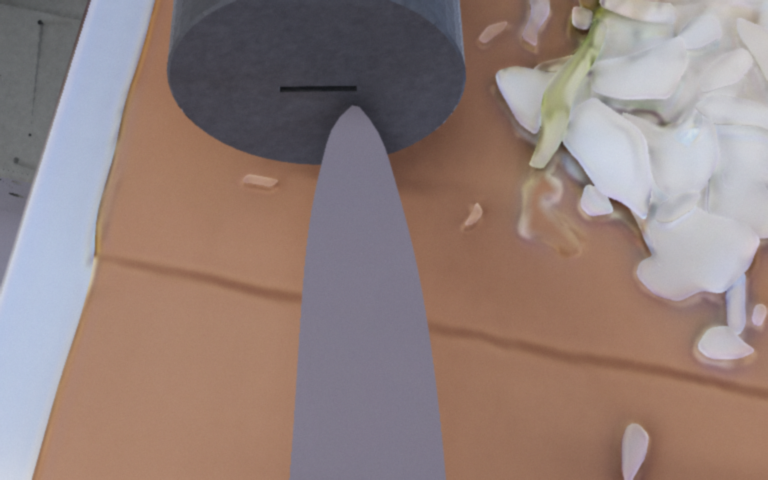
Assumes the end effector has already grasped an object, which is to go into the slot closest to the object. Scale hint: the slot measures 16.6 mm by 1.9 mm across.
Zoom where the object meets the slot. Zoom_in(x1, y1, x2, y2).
zoom_in(250, 20, 580, 350)
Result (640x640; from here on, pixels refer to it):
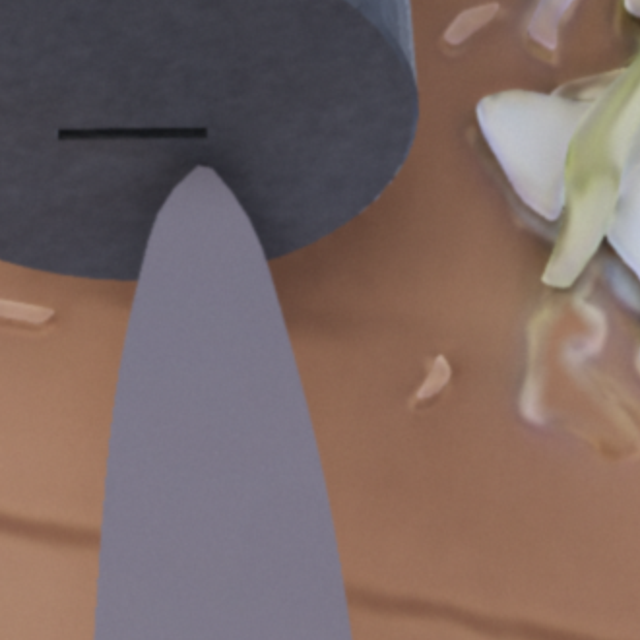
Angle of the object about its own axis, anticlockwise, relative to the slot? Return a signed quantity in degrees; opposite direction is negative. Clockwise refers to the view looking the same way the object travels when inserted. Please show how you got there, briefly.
Across its leading end, its midline runs from (190, 169) to (215, 169)
Matched to the slot, that would run from (190, 169) to (215, 168)
So it's rolled about 1° clockwise
So: -1
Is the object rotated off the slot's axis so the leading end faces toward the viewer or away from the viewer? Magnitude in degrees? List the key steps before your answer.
If it were straight, the object would be seen about 55° from end-on
It's seen about 34° from end-on
Its back end leans 55 - 34 = 21° toward the viewer, so its leading end points away from the viewer
So: Away, 21°
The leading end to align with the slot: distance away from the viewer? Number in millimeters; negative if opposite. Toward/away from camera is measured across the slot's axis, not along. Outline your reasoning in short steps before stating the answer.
Leading end at (202, 169), slot at (132, 133)
Gap along the axis ≈ 0.5 mm
Pushed straight in, it lands at (202, 165)
Its miss has a component of 32.2 px away from the viewer
Scale that way ≈ 5.25 px/mm
Offset = 32.2 / 5.25 = 6.1 mm
So: -6.1
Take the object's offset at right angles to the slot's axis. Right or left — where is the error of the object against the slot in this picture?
Right
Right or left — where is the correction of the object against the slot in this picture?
Left
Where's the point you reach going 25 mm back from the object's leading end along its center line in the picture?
(206, 305)
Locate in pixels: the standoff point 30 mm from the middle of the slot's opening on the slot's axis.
(131, 370)
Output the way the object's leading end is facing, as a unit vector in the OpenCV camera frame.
[-0.04, -0.67, 0.74]
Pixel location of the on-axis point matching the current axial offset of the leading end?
(132, 137)
